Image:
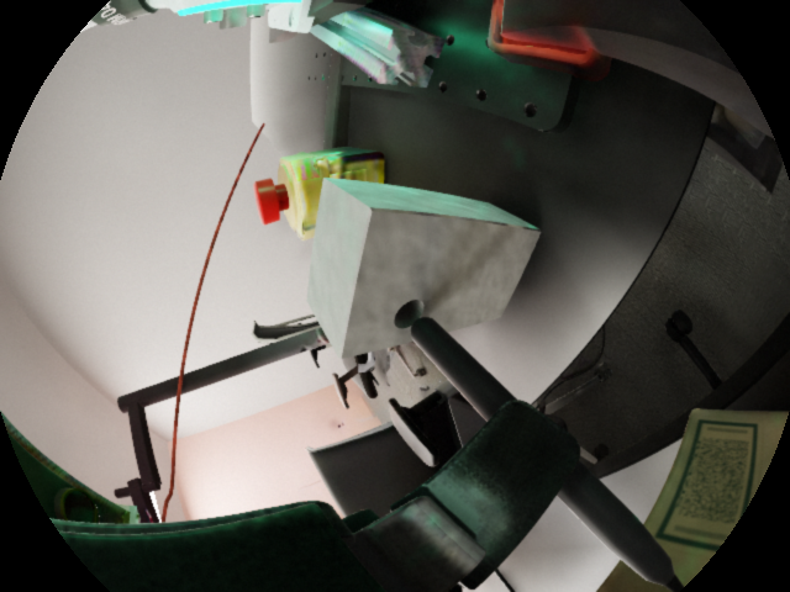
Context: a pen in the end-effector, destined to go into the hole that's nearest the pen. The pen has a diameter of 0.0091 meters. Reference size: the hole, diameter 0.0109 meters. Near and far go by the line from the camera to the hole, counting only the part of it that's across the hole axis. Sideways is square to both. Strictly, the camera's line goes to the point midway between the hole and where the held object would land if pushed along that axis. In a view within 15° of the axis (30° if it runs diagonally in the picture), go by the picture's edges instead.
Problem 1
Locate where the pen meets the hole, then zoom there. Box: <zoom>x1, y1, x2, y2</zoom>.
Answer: <zoom>350, 240, 500, 390</zoom>
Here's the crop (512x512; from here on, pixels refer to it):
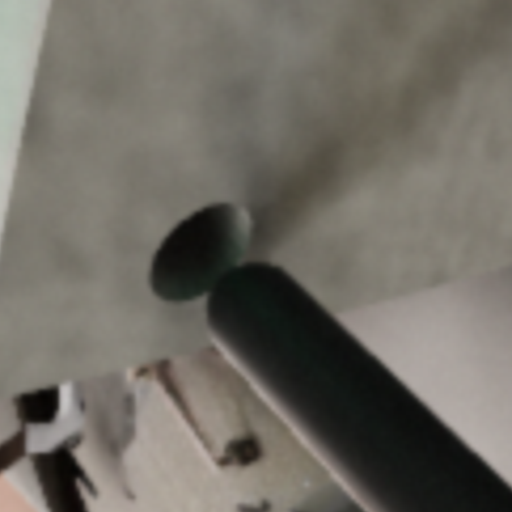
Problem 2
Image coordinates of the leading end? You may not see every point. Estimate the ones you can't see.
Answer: [237, 293]
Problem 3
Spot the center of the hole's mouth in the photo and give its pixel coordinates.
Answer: [201, 254]
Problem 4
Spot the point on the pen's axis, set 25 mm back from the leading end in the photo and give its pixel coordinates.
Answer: [414, 476]
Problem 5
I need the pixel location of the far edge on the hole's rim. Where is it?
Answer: [225, 278]
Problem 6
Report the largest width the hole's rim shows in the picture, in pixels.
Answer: 122 px
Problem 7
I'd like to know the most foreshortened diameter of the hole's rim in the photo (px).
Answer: 71 px
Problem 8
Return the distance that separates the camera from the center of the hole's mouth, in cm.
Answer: 8.7 cm
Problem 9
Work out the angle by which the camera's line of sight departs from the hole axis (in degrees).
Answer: 54 deg
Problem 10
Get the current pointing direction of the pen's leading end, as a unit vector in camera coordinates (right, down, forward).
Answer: [-0.50, -0.50, 0.71]
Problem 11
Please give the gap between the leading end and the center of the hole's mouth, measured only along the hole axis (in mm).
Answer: 3 mm
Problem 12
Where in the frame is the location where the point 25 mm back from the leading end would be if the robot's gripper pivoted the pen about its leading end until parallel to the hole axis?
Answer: [418, 484]
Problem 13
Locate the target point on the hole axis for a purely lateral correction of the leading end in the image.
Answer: [218, 271]
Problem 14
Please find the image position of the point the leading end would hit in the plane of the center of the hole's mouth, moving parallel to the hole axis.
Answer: [221, 276]
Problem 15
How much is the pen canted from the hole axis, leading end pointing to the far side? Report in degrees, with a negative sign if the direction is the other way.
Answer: 4
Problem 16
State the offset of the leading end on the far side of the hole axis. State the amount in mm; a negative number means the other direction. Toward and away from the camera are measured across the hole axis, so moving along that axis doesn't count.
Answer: 5
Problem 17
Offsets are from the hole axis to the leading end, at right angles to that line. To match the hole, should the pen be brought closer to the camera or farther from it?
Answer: Closer
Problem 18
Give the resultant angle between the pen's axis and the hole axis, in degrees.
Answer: 4 deg
